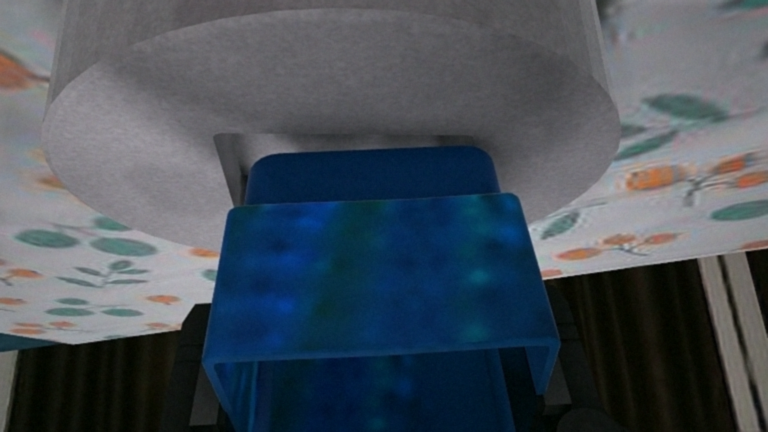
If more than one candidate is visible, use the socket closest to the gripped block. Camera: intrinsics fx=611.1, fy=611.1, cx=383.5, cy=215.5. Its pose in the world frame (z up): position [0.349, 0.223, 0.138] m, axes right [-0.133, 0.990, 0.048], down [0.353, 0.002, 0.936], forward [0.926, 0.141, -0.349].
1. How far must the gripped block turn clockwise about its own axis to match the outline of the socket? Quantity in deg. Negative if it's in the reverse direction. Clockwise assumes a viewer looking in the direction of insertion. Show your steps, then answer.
Across its leading end, its midline runs from (263, 238) to (484, 227)
Matched to the socket, that would run from (261, 230) to (482, 235)
So it's rolled about 6° counterclockwise
=> 6

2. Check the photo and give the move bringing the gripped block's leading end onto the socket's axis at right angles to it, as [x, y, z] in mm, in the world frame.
[3.6, -8.0, 0.0]

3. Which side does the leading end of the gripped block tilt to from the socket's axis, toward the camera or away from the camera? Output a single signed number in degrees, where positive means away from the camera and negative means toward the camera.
23

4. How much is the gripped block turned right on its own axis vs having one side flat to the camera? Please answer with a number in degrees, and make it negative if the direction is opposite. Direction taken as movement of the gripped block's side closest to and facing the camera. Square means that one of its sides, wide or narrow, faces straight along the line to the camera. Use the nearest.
1

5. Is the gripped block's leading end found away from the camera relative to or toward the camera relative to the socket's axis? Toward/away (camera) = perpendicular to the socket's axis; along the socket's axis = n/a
Toward

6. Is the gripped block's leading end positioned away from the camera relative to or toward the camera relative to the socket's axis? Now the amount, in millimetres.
Toward, 2.8 mm

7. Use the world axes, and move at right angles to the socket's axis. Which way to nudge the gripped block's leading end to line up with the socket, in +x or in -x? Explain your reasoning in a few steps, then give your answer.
Move right ≈ -8.3 mm, along [-0.11, 0.99, 0.00]
Move away from the camera ≈ 2.8 mm, along [0.99, 0.11, 0.00]
x: -8.3 × -0.11 + 2.8 × 0.99 = 3.7 mm
=> +x

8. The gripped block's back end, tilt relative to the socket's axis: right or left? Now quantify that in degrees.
0°

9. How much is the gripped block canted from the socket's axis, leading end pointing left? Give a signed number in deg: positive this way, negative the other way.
0
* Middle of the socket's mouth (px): (341, 187)
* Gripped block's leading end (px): (374, 233)
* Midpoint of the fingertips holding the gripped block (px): (375, 299)
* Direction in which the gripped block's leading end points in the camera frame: [-0.05, -0.73, 0.68]
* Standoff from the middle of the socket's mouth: 14.6 mm
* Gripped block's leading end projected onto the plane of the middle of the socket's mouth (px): (372, 182)
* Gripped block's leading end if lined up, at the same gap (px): (343, 237)
